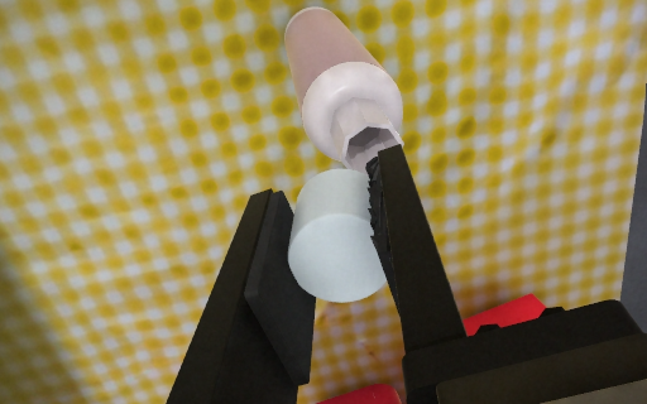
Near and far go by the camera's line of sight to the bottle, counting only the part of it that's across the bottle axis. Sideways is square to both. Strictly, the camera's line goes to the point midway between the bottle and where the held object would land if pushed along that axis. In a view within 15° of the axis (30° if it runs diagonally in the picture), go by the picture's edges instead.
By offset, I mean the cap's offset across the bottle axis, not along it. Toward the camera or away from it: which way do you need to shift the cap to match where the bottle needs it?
Toward
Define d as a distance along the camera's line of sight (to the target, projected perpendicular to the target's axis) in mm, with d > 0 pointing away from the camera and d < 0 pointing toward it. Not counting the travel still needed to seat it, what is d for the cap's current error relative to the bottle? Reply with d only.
1.5
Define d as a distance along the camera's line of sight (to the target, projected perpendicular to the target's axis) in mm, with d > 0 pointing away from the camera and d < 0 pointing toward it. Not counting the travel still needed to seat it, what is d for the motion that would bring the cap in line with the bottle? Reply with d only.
-1.5
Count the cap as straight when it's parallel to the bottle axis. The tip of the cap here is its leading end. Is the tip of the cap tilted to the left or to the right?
The tip is tilted to the right.
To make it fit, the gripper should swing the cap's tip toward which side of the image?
Left
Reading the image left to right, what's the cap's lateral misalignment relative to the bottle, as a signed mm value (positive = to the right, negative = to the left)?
-14.9 mm
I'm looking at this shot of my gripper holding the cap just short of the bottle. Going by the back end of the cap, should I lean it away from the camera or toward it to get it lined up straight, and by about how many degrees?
Away from the camera, 7°
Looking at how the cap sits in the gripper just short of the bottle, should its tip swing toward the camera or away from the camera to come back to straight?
Its tip should swing 7° toward the camera.
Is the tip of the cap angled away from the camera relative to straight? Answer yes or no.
yes
